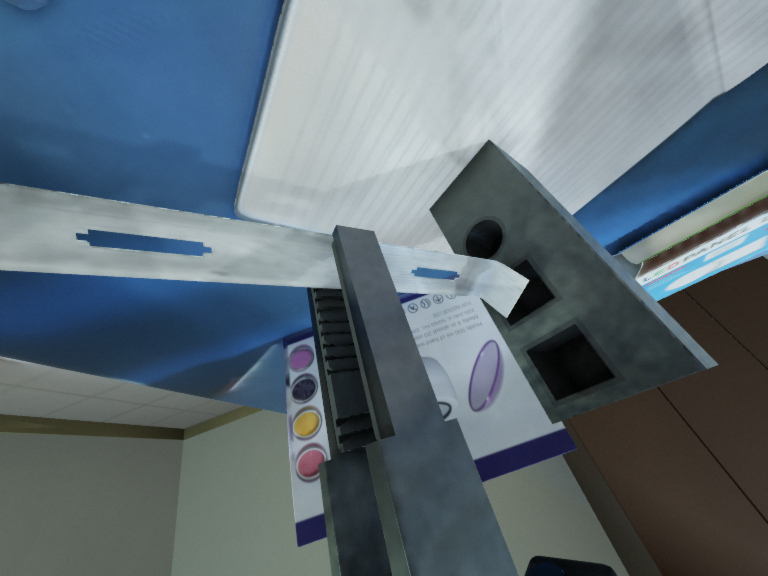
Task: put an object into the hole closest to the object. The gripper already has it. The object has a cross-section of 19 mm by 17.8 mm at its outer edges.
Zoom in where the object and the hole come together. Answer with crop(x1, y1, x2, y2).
crop(360, 150, 590, 380)
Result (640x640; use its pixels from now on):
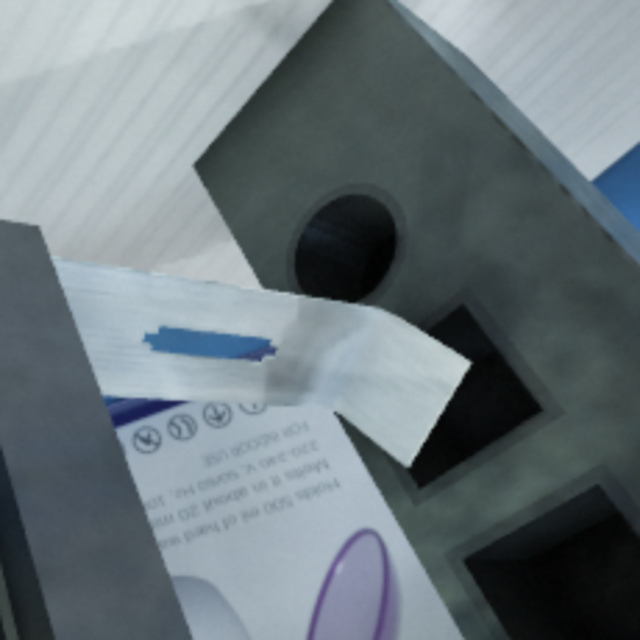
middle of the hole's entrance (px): (441, 396)
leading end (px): (396, 386)
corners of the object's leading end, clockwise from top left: (385, 308), (471, 362), (409, 466), (333, 406)
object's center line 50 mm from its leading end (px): (147, 365)
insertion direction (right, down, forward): [0.79, 0.13, 0.60]
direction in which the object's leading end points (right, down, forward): [0.86, 0.05, 0.52]
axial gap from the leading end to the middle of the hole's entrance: 13 mm
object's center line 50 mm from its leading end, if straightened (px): (179, 332)
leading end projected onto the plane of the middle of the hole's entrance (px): (436, 396)
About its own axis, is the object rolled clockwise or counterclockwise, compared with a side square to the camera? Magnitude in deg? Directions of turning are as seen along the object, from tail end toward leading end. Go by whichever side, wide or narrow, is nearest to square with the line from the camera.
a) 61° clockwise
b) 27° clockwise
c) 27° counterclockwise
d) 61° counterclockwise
b
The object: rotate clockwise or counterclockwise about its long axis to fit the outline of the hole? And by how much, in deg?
clockwise, 21°
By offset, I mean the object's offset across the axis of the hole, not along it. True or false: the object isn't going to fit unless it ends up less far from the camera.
True
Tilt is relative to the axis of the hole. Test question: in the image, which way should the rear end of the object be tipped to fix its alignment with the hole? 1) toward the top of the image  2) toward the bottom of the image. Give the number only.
1
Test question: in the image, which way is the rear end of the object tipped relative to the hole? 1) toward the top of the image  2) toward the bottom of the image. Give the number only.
2
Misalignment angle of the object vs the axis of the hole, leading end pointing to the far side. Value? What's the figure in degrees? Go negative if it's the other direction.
-5
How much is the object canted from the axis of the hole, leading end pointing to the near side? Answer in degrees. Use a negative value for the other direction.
+5
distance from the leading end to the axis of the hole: 1 mm
